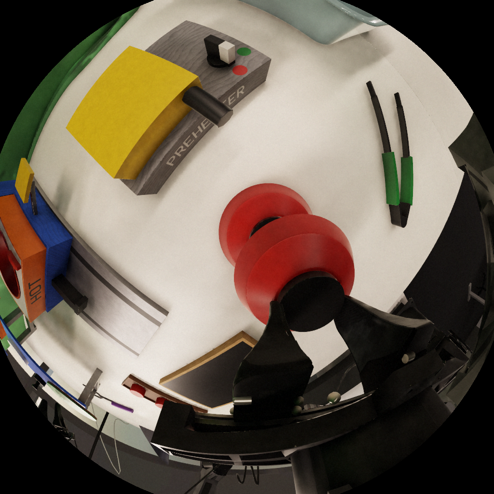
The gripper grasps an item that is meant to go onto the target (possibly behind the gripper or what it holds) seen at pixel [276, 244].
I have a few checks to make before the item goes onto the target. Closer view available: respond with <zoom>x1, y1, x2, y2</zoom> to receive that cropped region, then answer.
<zoom>180, 180, 390, 390</zoom>
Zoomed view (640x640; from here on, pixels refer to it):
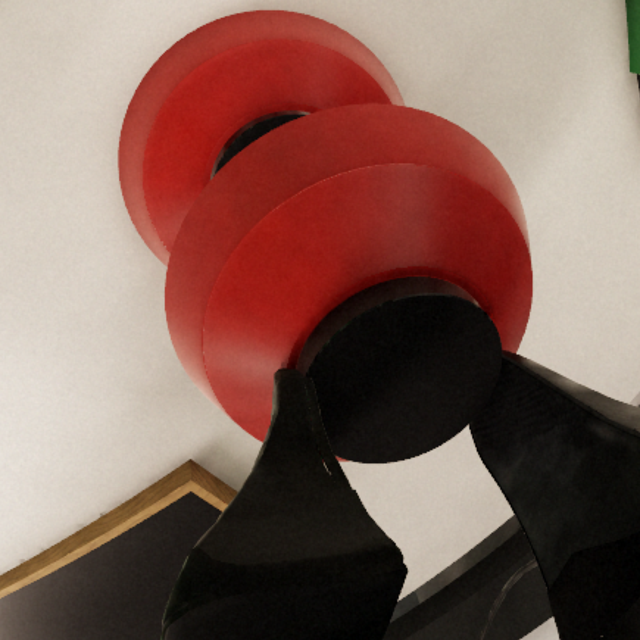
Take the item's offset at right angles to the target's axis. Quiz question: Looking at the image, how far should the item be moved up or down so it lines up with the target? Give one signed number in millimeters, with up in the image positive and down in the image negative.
+24.2 mm
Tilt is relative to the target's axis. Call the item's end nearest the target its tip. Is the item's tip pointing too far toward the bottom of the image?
No
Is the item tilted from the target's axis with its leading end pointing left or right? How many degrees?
2 degrees right
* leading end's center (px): [360, 298]
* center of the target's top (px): [293, 196]
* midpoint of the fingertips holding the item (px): [390, 393]
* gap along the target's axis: 16.3 mm
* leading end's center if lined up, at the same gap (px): [306, 215]
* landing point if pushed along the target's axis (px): [344, 274]
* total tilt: 3 degrees
